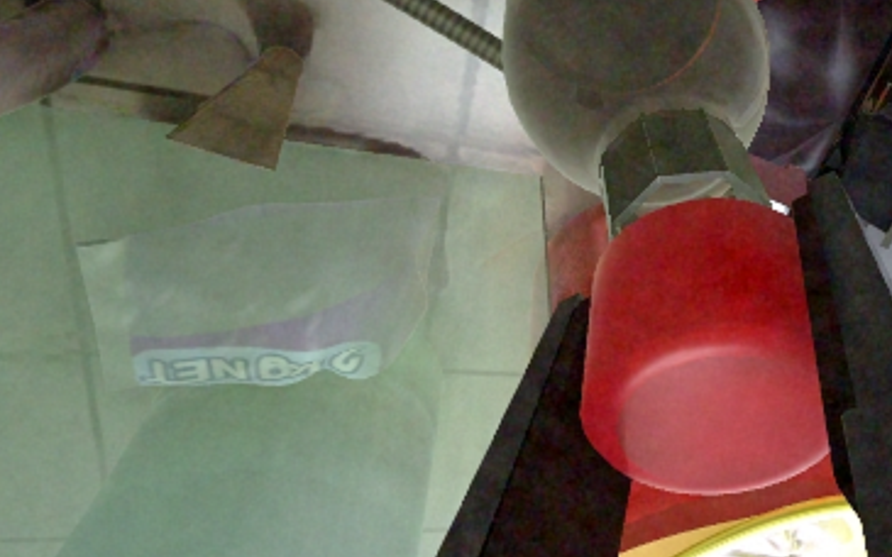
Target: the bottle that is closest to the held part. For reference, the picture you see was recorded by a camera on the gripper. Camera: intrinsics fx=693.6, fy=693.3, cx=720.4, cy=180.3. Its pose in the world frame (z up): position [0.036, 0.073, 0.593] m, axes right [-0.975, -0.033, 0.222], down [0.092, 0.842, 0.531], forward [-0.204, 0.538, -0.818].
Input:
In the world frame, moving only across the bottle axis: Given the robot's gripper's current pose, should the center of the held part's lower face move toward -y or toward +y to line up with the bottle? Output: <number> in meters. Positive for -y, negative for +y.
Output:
-0.0015
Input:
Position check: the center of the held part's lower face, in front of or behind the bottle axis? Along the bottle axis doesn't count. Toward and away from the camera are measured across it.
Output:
in front
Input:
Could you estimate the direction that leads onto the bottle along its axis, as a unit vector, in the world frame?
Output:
[0.00, 0.00, -1.00]
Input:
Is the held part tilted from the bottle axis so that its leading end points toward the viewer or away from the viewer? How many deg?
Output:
toward, 0.9 deg
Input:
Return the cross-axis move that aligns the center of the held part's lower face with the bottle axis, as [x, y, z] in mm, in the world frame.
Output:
[0.1, 1.5, 0.0]
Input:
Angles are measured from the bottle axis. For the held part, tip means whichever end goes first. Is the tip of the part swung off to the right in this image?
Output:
Yes.
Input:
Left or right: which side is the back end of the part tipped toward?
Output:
Left
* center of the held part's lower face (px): (709, 280)
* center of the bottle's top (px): (693, 241)
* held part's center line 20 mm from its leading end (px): (721, 404)
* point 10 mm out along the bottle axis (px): (706, 284)
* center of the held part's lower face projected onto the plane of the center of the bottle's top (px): (694, 232)
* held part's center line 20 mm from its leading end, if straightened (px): (746, 395)
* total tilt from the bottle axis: 8.6 deg
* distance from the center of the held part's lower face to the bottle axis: 0.0015 m
